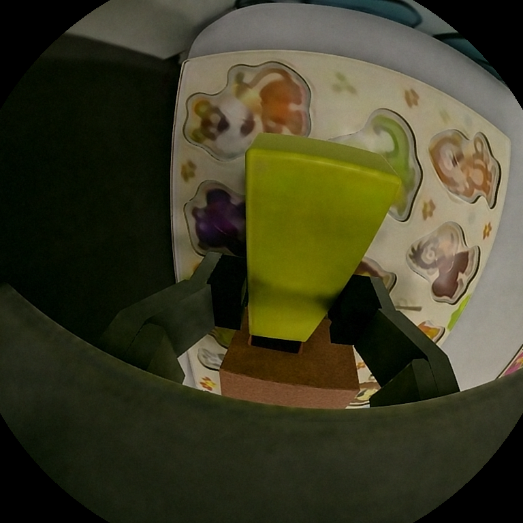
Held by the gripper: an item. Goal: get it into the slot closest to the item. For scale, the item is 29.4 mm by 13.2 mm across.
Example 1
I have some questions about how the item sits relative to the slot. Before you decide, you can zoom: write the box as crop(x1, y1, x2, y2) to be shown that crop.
crop(140, 110, 420, 390)
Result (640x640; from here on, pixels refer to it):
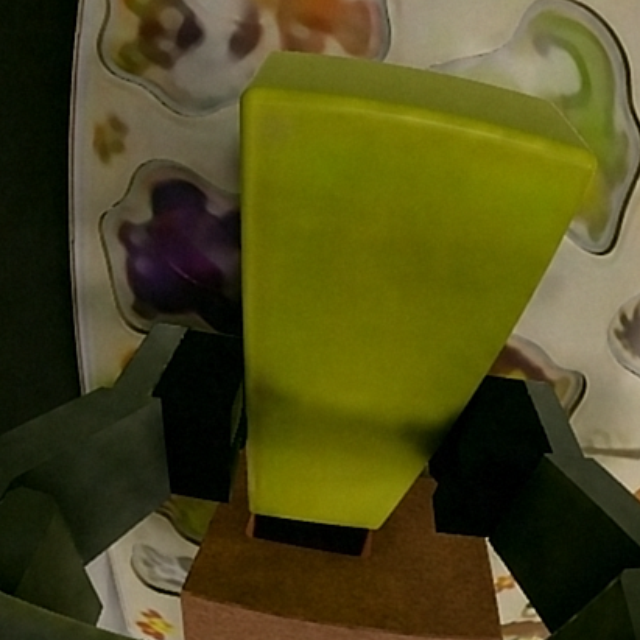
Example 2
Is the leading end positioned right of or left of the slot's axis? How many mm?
0.0 mm
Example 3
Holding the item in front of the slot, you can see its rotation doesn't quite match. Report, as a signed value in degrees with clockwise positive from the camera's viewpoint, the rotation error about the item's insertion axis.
-4 degrees
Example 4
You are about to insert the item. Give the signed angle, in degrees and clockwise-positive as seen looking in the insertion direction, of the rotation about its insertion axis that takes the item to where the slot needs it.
+4°
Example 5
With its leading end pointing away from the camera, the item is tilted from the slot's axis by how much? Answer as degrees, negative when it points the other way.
26
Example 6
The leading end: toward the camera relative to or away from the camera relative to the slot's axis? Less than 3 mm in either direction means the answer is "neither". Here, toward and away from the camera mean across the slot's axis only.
neither
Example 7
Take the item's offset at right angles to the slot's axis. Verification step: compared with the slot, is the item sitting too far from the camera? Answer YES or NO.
NO
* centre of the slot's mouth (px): [311, 527]
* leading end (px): [317, 496]
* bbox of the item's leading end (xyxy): [247, 461, 382, 531]
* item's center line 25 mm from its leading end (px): [333, 447]
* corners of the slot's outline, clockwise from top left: [257, 497], [372, 517], [370, 558], [244, 535]
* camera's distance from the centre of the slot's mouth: 11.9 cm
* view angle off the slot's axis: 44 degrees
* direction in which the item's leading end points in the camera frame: [-0.04, 0.63, 0.78]
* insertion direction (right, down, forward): [-0.09, 0.90, 0.43]
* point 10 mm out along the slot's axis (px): [317, 498]
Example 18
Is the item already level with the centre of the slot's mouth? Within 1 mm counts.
no
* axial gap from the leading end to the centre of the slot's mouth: 12.0 mm
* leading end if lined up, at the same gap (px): [318, 492]
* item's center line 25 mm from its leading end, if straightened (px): [335, 404]
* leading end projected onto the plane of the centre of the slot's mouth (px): [310, 531]
